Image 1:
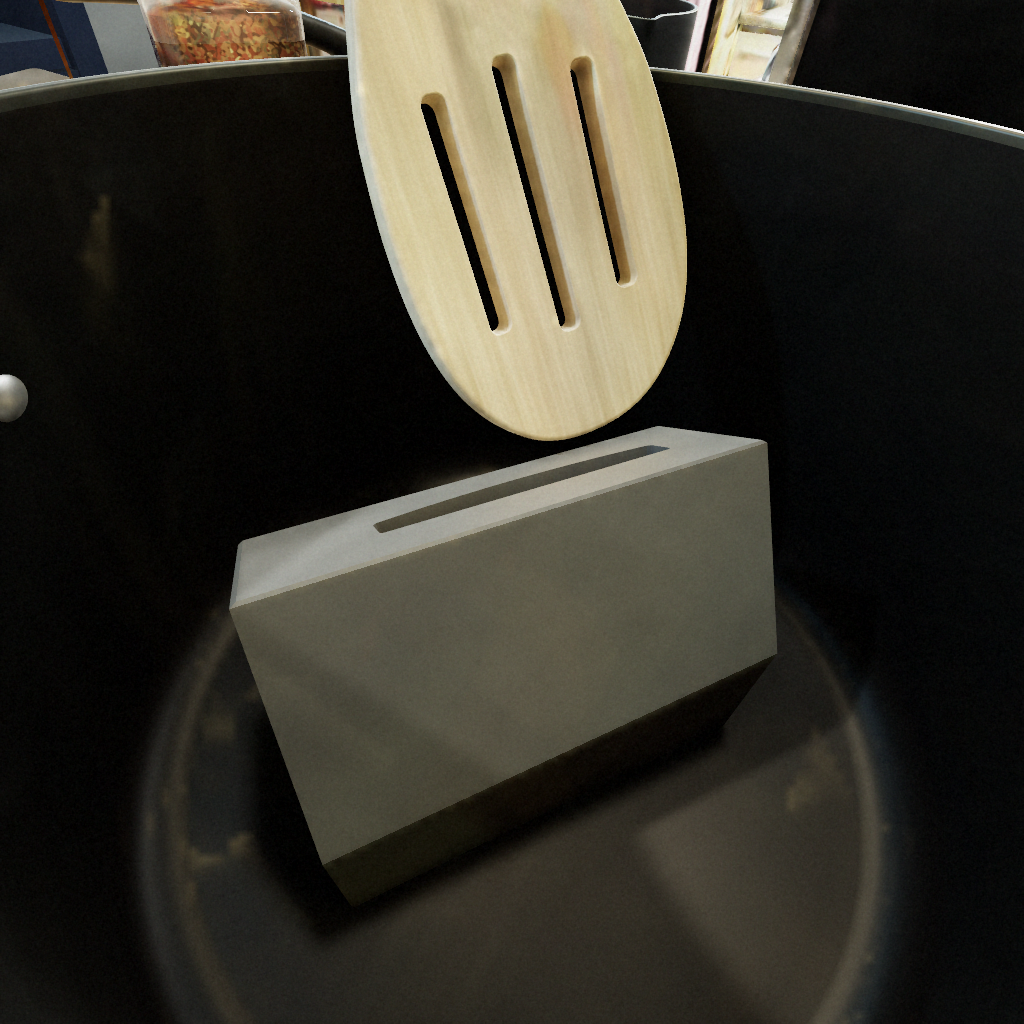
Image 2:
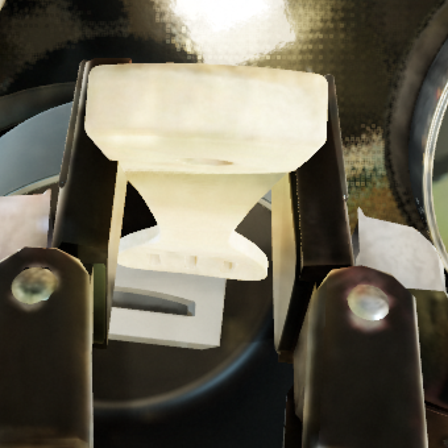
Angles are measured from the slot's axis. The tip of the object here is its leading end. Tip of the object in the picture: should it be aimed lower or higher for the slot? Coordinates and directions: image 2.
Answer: lower
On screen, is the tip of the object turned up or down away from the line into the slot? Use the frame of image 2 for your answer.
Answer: up
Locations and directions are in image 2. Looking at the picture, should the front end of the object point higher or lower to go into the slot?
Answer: lower
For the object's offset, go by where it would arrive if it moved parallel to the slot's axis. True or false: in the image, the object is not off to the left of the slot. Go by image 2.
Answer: True
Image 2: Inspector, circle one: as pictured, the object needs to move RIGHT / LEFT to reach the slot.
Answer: Left
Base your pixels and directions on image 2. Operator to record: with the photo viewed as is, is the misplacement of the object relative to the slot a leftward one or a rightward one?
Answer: Rightward
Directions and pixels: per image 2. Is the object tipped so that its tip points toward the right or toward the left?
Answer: Its tip points toward the right.
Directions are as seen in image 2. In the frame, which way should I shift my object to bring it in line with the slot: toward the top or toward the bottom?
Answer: bottom
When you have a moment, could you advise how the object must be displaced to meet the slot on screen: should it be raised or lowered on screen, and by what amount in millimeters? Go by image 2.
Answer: Lowered, 13.1 mm
